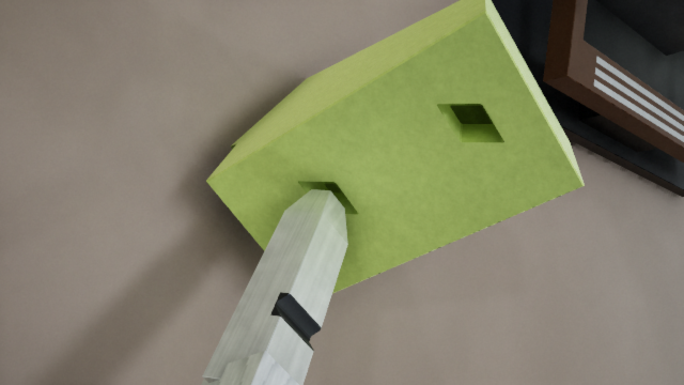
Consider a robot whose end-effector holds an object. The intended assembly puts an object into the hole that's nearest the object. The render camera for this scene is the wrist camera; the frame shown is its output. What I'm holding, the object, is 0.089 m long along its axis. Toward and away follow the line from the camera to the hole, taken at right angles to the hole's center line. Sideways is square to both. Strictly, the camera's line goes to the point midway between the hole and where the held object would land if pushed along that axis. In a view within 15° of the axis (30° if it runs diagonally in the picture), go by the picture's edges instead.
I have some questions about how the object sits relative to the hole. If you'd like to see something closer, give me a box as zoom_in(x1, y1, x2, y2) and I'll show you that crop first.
zoom_in(220, 150, 420, 350)
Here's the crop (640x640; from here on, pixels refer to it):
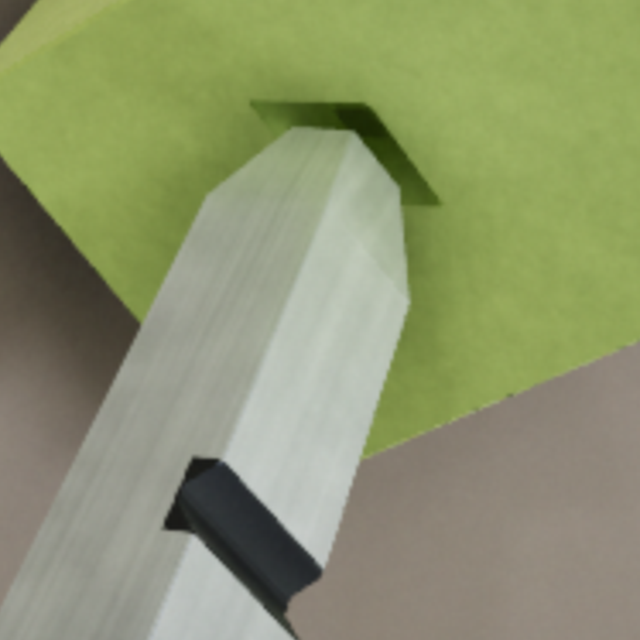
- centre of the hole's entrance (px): [346, 154]
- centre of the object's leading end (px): [346, 156]
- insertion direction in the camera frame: [0.20, -0.49, 0.85]
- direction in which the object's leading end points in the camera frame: [0.21, -0.56, 0.80]
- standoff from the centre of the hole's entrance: 0.0030 m
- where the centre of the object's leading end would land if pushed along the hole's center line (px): [354, 137]
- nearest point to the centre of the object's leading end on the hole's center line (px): [338, 172]
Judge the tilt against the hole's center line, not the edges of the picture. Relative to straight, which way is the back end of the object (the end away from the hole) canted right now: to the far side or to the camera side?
Far side
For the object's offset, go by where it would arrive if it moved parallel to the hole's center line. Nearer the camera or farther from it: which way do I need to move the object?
Farther from it.
